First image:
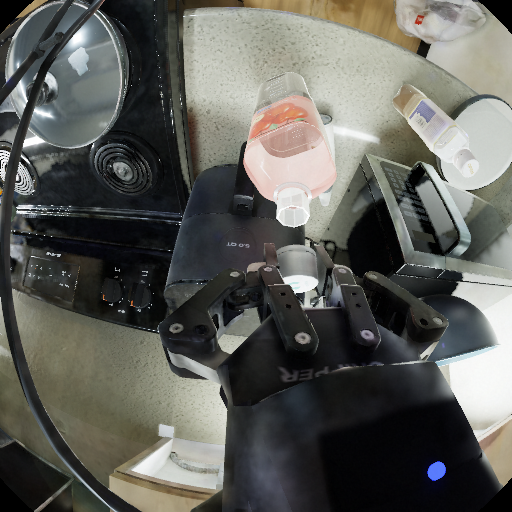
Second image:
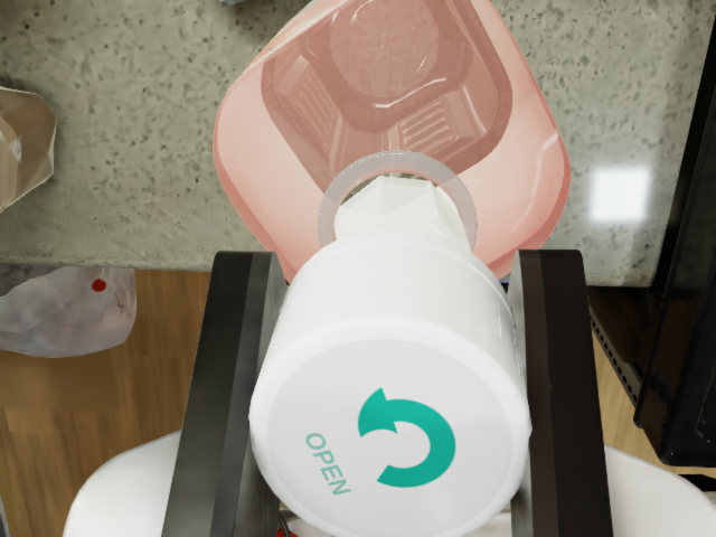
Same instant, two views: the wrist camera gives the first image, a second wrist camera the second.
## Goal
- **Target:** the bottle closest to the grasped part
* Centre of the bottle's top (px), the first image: x=293, y=216
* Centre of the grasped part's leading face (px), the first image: x=294, y=256
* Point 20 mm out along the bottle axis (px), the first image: x=293, y=237
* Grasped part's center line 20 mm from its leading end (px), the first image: x=296, y=281
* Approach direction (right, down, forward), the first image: [0.08, -0.85, 0.53]
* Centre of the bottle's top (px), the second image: x=401, y=277
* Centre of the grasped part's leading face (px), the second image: x=396, y=336
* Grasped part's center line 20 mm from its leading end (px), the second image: x=388, y=429
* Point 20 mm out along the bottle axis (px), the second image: x=405, y=333
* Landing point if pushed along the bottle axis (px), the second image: x=391, y=242
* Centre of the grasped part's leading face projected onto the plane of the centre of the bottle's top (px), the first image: x=293, y=222
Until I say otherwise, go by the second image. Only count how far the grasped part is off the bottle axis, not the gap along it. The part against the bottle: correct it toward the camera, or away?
away
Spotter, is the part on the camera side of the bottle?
Yes
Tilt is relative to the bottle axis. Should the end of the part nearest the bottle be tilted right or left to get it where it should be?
left
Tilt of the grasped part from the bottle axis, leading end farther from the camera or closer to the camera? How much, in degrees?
0 degrees
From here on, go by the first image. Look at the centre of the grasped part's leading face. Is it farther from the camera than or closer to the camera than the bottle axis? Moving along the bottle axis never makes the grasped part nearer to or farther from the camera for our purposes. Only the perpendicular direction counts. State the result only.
Farther
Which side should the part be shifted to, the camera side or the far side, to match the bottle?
The camera side, 6.9 mm.
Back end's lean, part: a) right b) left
a
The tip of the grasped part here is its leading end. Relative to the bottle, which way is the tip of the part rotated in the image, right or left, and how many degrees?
Left, 4 degrees
